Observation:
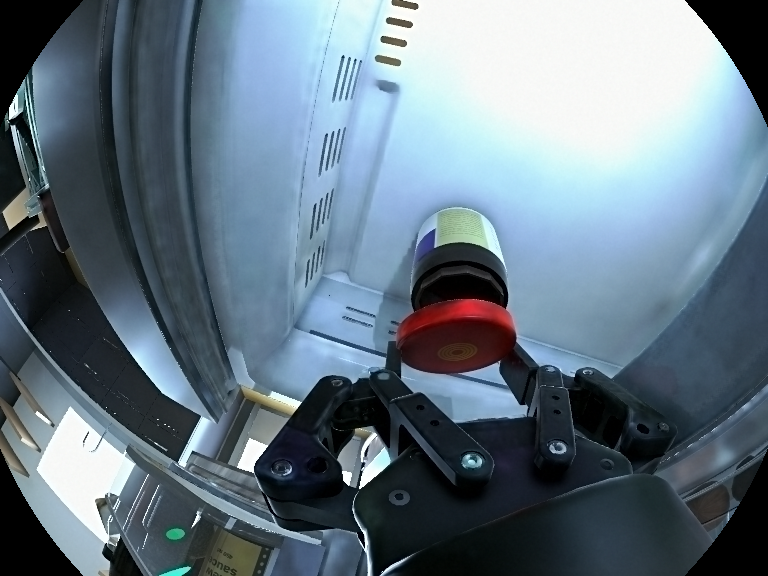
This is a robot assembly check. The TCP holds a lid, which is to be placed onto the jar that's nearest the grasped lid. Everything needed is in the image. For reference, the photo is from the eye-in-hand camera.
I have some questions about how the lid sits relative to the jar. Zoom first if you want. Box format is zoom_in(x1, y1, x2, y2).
zoom_in(310, 190, 540, 420)
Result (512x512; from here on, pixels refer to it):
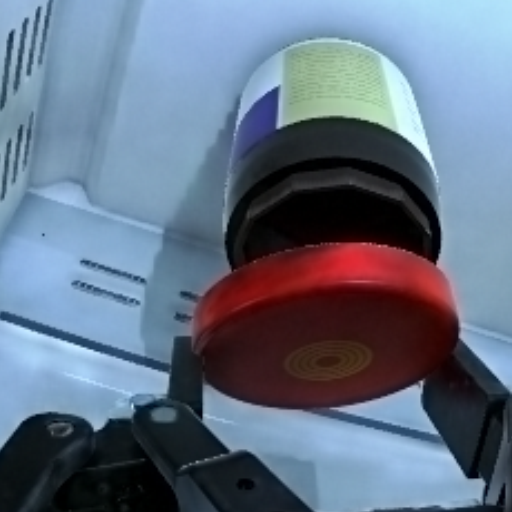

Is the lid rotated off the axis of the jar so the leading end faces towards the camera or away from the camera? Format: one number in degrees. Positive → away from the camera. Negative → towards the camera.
-13

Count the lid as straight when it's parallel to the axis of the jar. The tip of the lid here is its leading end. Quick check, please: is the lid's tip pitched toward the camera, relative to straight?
Yes

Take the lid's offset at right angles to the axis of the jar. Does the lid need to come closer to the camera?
No.
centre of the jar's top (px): [333, 267]
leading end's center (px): [324, 320]
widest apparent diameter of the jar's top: 198 px
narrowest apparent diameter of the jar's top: 147 px
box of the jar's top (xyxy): [234, 185, 432, 333]
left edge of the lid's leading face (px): [193, 332]
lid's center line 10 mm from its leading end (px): [327, 357]
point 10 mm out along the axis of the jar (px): [334, 292]
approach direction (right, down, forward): [0.19, -0.62, 0.76]
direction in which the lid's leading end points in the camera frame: [0.04, -0.78, 0.63]

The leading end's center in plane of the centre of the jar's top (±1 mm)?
no
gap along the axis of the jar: 27.6 mm
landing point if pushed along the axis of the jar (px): [324, 245]
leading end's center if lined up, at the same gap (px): [334, 342]
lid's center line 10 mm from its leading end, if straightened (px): [323, 352]
